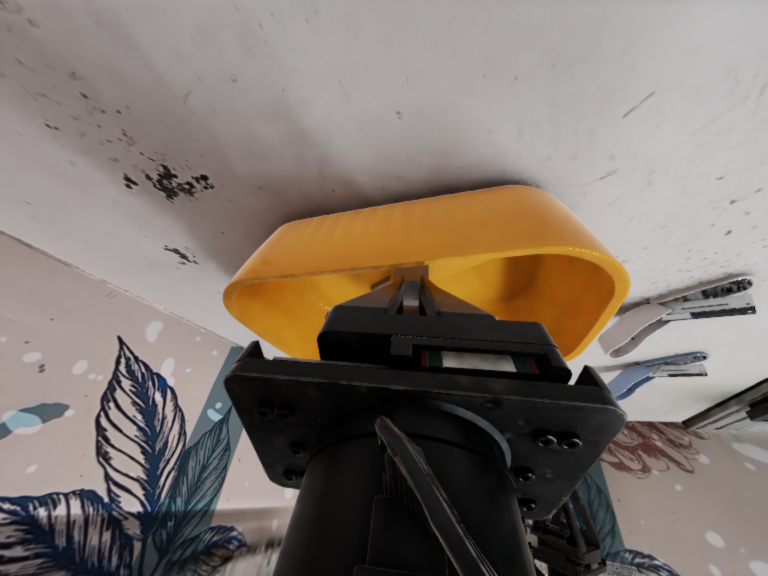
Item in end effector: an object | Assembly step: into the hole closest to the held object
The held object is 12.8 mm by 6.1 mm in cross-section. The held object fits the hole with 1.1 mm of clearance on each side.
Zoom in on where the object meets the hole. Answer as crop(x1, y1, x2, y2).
crop(360, 250, 460, 350)
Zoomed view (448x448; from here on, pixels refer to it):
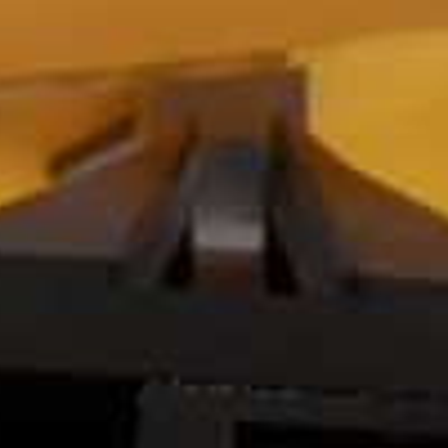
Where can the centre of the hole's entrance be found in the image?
[214, 286]
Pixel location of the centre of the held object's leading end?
[229, 231]
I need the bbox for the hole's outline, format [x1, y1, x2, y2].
[167, 263, 261, 311]
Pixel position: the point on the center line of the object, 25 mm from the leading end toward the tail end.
[236, 130]
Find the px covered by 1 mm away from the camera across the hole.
5.3
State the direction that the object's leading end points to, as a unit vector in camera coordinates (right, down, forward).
[0.05, 0.58, 0.82]
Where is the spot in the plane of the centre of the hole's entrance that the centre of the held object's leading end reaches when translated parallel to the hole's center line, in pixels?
[228, 302]
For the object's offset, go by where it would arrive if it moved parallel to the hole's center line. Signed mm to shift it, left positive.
2.2 mm
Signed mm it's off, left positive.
-2.2 mm
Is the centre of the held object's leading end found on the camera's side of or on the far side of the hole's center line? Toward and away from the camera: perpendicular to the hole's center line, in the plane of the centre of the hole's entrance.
camera's side
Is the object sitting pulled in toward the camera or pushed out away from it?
Pulled in toward the camera, 2.9 mm.
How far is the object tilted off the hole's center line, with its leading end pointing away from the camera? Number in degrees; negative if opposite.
0
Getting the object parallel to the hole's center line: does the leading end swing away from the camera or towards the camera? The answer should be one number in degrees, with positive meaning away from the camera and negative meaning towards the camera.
0
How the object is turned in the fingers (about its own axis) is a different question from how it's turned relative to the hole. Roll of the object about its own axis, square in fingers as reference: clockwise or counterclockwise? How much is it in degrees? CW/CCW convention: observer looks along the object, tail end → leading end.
counterclockwise, 1°
